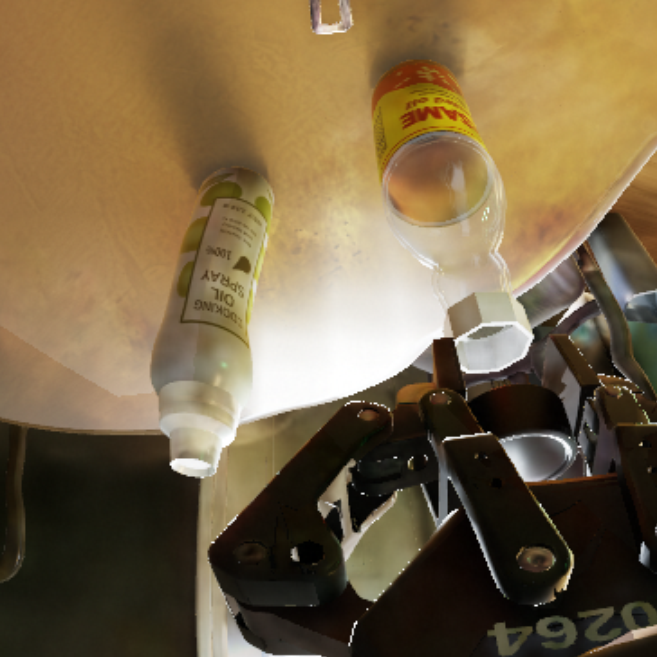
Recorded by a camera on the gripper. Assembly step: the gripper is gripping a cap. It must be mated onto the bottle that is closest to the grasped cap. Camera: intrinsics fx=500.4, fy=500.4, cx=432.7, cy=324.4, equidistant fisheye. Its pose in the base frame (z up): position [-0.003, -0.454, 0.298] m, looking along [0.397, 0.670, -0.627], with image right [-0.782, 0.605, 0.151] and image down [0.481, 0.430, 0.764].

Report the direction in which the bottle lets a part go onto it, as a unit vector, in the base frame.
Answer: [0.00, 0.00, -1.00]

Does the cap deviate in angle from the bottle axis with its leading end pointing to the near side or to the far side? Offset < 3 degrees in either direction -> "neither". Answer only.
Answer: far side

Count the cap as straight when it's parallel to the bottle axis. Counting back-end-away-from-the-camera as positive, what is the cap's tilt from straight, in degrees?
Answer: -9 degrees

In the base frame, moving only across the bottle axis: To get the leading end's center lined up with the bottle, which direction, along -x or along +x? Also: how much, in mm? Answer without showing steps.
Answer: 0.0 mm

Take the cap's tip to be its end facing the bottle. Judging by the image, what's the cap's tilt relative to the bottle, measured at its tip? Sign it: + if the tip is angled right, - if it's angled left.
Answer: 2°

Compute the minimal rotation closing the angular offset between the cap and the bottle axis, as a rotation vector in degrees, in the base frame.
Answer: [-9, 2, 0]

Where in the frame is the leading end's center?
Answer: x=509, y=419

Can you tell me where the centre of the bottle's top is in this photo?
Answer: x=491, y=348

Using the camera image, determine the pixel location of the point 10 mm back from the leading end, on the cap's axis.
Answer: x=514, y=445

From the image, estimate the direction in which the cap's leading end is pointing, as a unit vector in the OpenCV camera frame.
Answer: [-0.08, -0.67, 0.74]

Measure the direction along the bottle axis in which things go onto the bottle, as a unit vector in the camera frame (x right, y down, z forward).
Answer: [-0.15, -0.76, 0.63]

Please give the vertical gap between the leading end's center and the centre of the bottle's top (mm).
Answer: 28.2 mm

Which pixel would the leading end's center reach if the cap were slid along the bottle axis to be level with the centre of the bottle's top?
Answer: x=489, y=347

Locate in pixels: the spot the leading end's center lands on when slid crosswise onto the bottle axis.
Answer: x=510, y=420
